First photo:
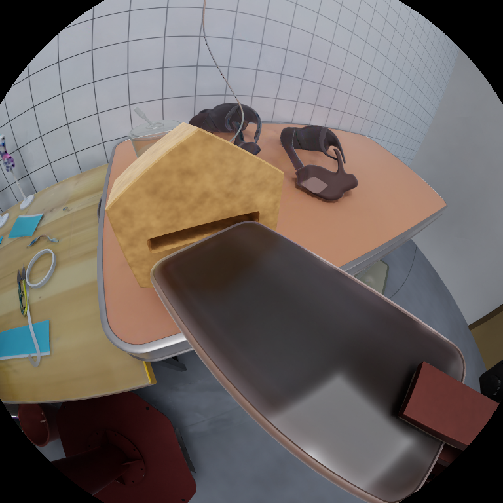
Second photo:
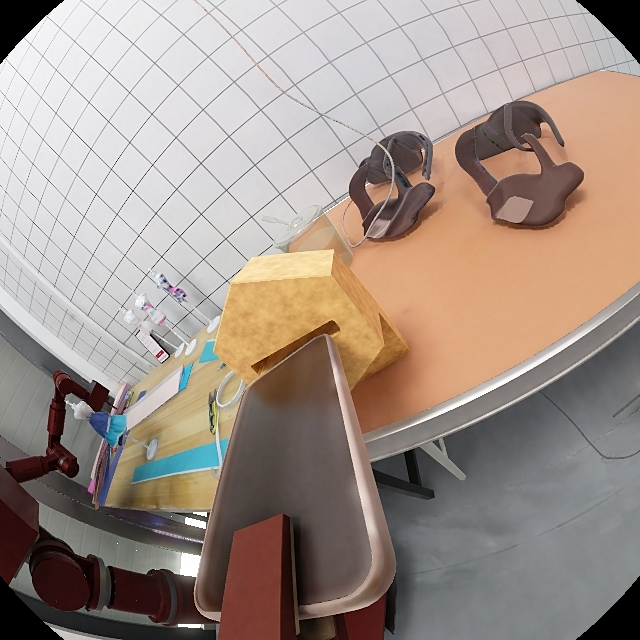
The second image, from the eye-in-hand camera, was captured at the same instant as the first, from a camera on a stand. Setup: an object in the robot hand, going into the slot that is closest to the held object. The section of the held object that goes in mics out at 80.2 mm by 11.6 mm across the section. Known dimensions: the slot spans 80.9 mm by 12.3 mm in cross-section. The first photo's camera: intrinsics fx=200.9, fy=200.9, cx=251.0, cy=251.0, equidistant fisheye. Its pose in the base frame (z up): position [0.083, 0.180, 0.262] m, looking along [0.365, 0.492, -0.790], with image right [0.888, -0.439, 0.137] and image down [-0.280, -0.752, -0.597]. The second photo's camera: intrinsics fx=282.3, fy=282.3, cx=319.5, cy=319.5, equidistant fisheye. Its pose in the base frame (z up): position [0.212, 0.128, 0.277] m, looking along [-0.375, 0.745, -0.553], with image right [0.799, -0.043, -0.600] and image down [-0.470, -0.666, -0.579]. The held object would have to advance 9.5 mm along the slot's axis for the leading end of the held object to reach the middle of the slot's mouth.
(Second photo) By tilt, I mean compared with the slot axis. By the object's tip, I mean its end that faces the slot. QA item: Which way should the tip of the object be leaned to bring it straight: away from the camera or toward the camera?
The tip should be leaned 14° toward the camera.

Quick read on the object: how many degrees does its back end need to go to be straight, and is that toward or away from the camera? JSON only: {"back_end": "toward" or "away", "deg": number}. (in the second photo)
{"back_end": "away", "deg": 14}

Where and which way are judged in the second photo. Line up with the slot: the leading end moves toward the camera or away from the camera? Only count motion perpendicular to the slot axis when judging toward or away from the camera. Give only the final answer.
Toward

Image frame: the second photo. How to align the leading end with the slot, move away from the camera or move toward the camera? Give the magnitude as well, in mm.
Toward, 6.0 mm

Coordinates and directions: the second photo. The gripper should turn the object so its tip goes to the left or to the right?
So the tip goes to the right.

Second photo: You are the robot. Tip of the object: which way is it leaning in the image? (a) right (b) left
b

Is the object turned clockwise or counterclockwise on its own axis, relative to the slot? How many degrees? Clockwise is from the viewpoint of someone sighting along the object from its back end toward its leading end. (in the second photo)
Counterclockwise, 1°

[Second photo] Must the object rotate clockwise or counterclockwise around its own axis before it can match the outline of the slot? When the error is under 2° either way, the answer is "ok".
ok
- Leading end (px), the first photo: [203, 244]
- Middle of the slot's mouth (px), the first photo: [206, 231]
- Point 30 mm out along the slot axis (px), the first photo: [222, 259]
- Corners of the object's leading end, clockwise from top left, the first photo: [154, 260], [242, 219], [242, 232], [160, 274]
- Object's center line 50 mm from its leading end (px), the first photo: [256, 290]
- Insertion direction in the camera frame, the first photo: [-0.46, -0.61, 0.65]
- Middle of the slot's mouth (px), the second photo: [292, 350]
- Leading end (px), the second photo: [287, 364]
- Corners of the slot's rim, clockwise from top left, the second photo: [249, 366], [332, 319], [343, 331], [260, 376]
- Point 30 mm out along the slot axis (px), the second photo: [285, 378]
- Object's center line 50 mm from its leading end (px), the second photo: [284, 406]
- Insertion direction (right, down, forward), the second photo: [0.08, -0.53, 0.84]
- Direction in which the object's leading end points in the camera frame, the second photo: [-0.07, -0.34, 0.94]
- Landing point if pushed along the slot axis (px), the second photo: [289, 356]
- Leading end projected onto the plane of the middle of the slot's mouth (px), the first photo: [199, 236]
